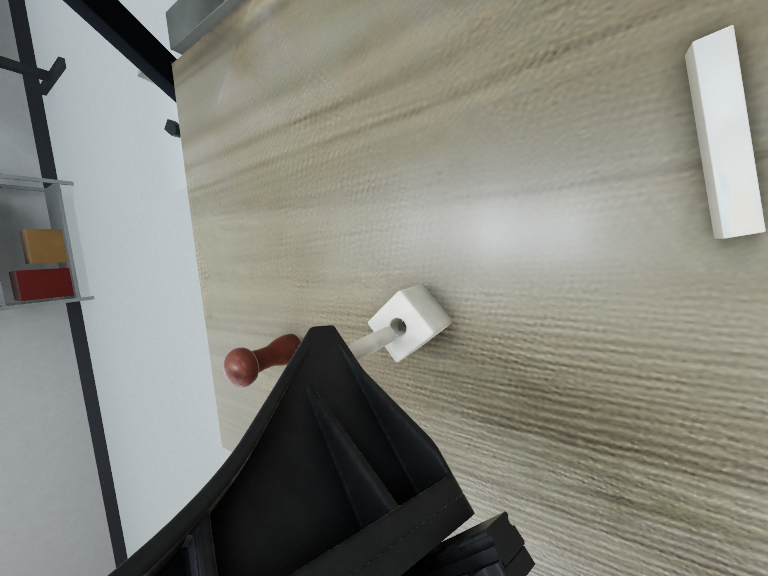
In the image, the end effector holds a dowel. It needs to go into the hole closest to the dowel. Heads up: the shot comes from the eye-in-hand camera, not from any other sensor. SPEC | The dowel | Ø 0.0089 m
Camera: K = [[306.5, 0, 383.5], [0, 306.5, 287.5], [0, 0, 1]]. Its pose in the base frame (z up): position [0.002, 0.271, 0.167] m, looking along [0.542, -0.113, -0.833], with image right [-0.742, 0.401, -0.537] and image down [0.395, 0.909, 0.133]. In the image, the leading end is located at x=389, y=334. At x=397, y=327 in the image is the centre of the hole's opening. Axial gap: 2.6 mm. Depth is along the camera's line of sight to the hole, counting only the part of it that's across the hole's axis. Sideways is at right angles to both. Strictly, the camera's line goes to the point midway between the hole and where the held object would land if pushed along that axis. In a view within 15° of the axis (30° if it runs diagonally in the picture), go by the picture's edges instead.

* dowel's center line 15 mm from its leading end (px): x=371, y=343
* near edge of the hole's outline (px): x=404, y=323
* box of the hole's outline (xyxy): [389, 318, 406, 336]
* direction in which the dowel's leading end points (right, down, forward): [0.61, -0.18, 0.77]
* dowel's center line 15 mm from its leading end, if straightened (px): x=373, y=342
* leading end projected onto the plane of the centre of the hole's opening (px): x=391, y=333
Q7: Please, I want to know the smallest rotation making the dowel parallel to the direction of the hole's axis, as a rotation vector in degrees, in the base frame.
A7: [1, -6, 0]
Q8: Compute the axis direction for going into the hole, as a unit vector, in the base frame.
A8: [0.00, 0.00, -1.00]
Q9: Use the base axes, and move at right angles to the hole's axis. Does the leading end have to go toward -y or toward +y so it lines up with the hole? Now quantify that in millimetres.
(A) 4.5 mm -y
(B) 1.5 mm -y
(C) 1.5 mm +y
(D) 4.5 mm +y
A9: B
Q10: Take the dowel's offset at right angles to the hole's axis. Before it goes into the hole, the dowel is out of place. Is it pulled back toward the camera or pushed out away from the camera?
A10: Pushed out
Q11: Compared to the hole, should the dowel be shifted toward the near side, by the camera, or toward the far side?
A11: Toward the near side, 5.0 mm.
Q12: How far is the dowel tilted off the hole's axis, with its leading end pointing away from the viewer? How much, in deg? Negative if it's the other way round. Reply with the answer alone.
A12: -6
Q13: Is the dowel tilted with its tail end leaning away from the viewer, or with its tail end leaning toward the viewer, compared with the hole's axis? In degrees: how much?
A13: 6° away
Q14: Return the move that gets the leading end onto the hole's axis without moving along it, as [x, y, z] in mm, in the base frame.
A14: [-5.0, -1.5, 0.0]
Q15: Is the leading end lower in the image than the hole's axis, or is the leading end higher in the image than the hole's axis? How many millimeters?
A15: 1.2 mm lower
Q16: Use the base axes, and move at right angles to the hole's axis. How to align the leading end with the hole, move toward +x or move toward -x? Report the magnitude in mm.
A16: 5.0 mm -x
